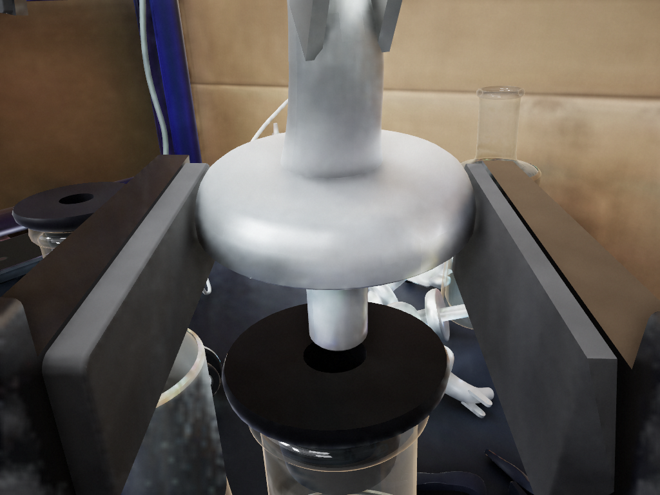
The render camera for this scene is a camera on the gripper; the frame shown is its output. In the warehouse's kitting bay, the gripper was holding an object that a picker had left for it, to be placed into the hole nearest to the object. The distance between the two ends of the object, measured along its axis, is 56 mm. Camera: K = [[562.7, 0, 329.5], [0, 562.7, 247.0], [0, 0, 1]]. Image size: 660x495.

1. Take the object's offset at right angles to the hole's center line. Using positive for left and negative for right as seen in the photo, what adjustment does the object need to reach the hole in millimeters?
+0.7 mm
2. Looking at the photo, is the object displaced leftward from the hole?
No
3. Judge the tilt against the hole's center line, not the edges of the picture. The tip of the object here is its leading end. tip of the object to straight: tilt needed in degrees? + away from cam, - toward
-5°
